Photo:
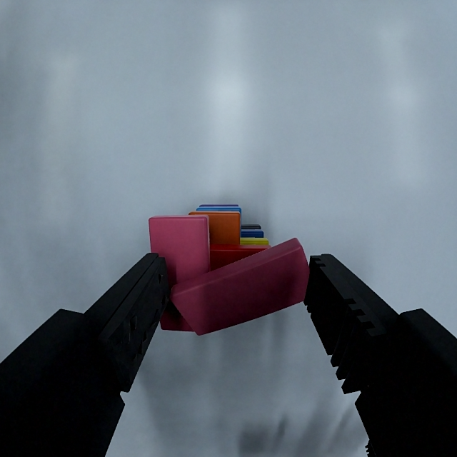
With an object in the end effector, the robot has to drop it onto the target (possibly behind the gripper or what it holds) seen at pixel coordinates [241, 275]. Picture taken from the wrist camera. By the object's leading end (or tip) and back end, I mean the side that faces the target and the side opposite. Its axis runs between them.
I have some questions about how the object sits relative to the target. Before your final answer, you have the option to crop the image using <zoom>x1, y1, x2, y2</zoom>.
<zoom>160, 160, 360, 360</zoom>
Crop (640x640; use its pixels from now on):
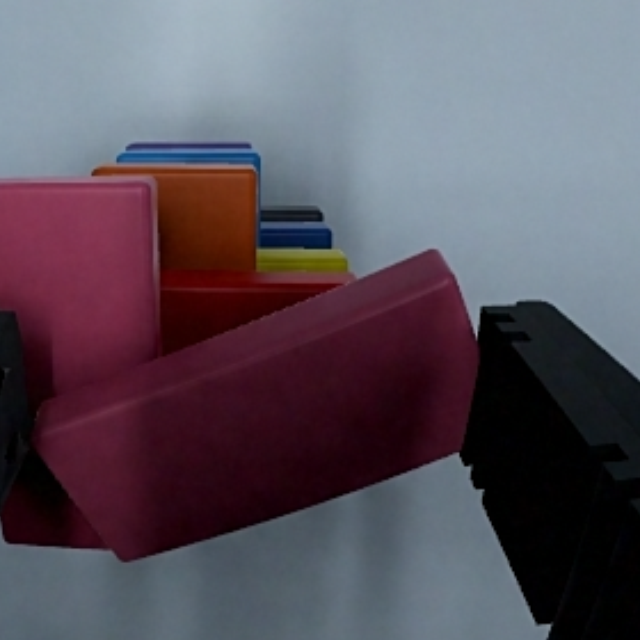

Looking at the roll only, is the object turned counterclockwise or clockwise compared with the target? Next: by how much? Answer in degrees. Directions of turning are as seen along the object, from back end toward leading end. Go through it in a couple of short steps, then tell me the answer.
Across its leading end, its midline runs from [85, 466] to [465, 324]
Matched to the target, that would run from [57, 397] to [470, 401]
So it's rolled about 26° counterclockwise
Answer: Counterclockwise, 26 degrees

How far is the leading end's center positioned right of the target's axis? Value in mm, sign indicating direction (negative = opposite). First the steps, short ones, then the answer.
Leading end at [266, 403], target at [261, 368]
Gap along the axis ≈ 9.0 mm
Pushed straight on, it lands at [263, 370]
Its miss has a component of 1.5 px right
Scale that way ≈ 8.88 px/mm
Offset = 1.5 / 8.88 = 0.2 mm
Answer: 0.2

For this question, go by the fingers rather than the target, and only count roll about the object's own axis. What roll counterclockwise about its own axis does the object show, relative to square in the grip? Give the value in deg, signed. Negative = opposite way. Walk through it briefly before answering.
Across its leading end, its midline runs from [85, 466] to [465, 324]
Square in the fingers, that would run from [57, 398] to [470, 399]
So it's rolled about 25° counterclockwise
Answer: 25

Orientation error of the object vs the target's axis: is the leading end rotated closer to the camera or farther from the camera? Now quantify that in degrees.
Closer, 11 degrees

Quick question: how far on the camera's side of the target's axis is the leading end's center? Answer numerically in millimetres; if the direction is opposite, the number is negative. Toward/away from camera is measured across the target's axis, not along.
-0.3

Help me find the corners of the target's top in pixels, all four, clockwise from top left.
[158, 281], [369, 284], [356, 446], [160, 444]

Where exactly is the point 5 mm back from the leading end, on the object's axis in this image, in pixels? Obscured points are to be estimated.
[268, 433]

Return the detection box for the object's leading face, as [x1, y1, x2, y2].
[38, 241, 489, 525]

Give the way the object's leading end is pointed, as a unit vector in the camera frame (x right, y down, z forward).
[0.02, -0.37, 0.93]

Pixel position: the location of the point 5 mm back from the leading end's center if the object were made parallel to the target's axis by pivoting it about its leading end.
[268, 425]

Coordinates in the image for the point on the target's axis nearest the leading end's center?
[264, 401]
